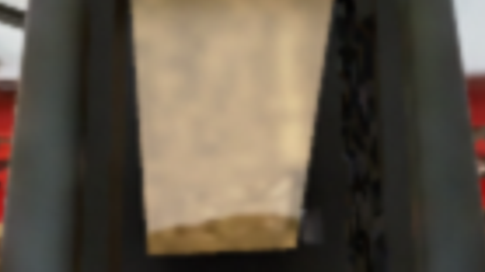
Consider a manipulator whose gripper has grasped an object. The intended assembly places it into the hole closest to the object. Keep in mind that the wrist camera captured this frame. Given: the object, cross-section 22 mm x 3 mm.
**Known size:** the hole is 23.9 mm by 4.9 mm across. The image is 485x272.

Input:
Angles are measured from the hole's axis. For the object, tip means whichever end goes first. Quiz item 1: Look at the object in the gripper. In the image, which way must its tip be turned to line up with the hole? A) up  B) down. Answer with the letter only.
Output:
A
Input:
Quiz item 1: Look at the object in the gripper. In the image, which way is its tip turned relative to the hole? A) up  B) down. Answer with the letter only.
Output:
B
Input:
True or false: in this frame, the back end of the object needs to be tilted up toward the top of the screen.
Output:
False
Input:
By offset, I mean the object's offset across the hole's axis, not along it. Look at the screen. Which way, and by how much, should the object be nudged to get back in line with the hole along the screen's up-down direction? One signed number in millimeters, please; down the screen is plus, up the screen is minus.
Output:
-2 mm
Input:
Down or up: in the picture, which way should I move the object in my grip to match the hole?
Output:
up
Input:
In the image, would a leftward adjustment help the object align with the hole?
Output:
No
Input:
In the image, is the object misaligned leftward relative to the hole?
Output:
Yes
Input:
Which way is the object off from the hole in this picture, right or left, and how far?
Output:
Left, 2 mm
